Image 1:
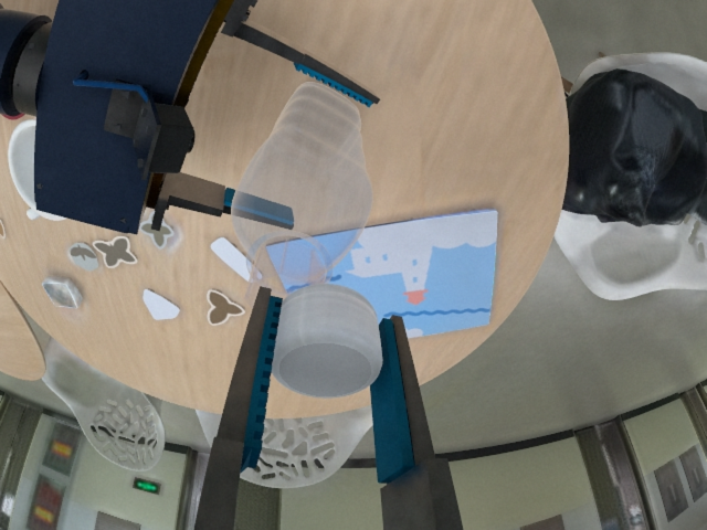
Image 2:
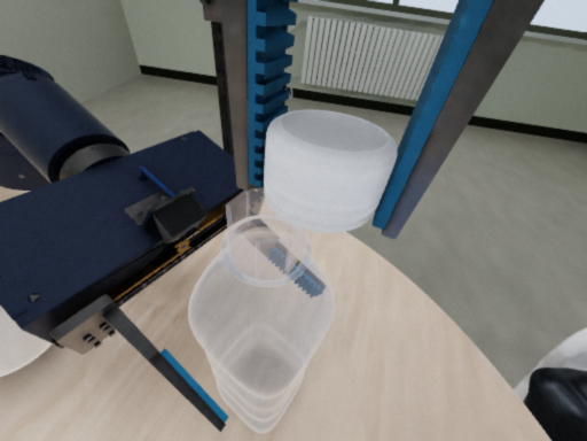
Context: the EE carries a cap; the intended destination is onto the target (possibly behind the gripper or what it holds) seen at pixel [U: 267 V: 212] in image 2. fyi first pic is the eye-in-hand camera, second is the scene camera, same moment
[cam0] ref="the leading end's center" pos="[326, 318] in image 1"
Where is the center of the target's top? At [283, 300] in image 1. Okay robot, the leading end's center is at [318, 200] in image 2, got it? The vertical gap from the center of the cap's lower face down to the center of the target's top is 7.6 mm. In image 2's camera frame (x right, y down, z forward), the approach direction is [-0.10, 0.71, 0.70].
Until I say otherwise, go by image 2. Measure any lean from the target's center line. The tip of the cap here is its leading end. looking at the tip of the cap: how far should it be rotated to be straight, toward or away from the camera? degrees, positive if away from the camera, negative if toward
+5°
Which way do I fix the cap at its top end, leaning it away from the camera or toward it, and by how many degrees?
Toward the camera, 5°
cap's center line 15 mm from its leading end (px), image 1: [325, 354]
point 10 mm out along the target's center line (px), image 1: [279, 323]
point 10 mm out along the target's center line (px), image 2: [268, 187]
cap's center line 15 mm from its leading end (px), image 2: [328, 153]
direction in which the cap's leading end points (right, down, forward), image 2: [-0.12, 0.77, 0.63]
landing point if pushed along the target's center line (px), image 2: [314, 218]
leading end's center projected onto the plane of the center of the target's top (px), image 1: [326, 301]
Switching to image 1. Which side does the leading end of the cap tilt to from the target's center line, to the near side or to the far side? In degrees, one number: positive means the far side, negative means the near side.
5
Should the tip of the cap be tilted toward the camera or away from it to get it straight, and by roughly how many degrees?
Toward the camera, 5°
